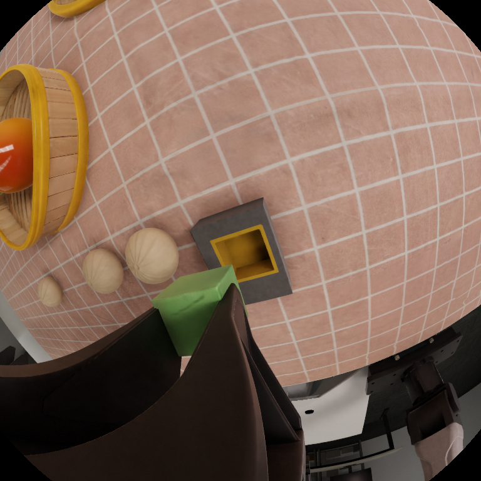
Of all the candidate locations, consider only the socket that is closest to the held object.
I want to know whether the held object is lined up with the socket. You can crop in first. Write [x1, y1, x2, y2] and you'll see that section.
[140, 150, 340, 350]
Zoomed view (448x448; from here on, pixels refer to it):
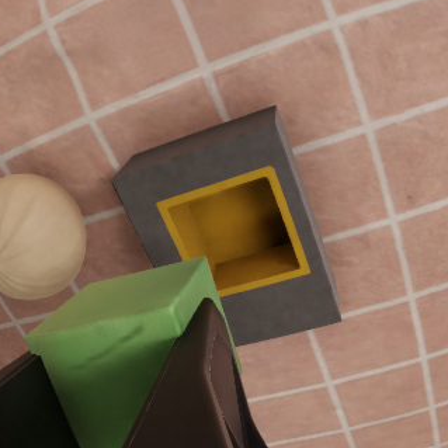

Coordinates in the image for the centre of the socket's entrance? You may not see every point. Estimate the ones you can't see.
(234, 239)

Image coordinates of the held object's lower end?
(164, 329)

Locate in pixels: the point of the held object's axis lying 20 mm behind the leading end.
(144, 367)

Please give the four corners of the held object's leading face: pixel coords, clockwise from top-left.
(87, 283), (206, 254), (243, 371), (130, 390)

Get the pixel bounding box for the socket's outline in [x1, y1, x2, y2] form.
[166, 175, 300, 293]

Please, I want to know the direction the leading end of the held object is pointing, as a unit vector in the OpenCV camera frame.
[0.12, -0.20, 0.97]

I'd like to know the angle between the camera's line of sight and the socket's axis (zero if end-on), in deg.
28.9

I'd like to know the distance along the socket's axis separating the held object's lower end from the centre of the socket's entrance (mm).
43.3

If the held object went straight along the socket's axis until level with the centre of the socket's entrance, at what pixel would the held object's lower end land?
(192, 249)

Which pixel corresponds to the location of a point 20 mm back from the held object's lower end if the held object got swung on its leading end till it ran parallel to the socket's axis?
(146, 381)

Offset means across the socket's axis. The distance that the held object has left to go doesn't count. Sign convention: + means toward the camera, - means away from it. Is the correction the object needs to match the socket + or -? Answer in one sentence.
The correction is +.

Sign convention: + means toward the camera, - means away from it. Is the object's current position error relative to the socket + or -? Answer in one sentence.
The error is -.

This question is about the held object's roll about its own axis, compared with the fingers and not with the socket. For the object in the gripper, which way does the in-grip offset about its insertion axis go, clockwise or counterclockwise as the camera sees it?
counterclockwise

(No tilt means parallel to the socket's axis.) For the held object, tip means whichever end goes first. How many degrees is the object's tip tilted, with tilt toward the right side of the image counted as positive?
3.4°

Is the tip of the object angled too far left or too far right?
Too far right

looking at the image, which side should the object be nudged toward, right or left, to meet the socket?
right

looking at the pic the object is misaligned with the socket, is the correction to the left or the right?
to the right

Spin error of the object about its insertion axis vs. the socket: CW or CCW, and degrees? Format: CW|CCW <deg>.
CW 3.2

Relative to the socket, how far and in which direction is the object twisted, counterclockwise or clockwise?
It's twisted 3.2° clockwise.

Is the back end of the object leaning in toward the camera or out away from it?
toward

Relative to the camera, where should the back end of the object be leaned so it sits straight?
Away from the camera
